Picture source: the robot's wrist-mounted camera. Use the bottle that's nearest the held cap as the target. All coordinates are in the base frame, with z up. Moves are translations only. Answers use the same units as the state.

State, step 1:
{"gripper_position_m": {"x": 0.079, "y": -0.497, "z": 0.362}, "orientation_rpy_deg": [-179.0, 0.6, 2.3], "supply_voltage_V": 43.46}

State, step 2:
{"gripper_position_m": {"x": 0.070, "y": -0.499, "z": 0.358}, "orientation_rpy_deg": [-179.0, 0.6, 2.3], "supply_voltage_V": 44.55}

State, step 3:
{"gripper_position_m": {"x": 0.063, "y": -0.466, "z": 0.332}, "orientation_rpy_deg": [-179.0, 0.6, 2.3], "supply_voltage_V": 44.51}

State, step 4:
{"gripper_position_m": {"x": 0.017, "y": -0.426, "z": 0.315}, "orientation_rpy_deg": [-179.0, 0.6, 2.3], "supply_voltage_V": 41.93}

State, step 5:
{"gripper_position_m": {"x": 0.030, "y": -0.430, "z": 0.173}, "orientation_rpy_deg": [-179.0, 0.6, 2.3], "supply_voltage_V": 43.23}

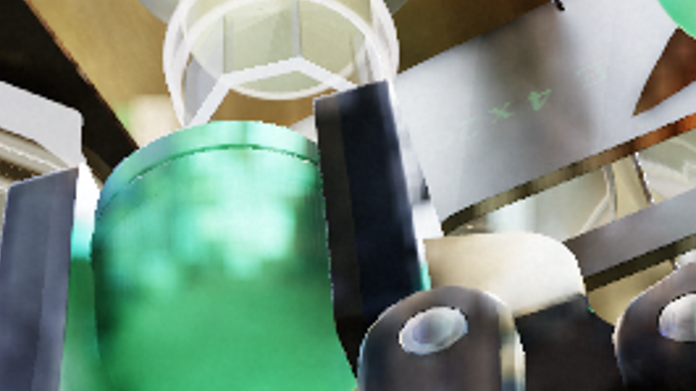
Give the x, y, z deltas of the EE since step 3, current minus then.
{"x": -0.033, "y": 0.036, "z": -0.159}

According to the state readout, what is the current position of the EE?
{"x": 0.030, "y": -0.430, "z": 0.173}

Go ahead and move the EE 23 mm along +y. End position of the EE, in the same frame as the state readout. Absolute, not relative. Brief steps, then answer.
Now at {"x": 0.030, "y": -0.430, "z": 0.173}
Move by {"x": 0.000, "y": 0.023, "z": 0.000}
x: 0.030 + 0.000 = 0.030
y: -0.430 + 0.023 = -0.407
z: 0.173 + 0.000 = 0.173
Final answer: {"x": 0.030, "y": -0.407, "z": 0.173}
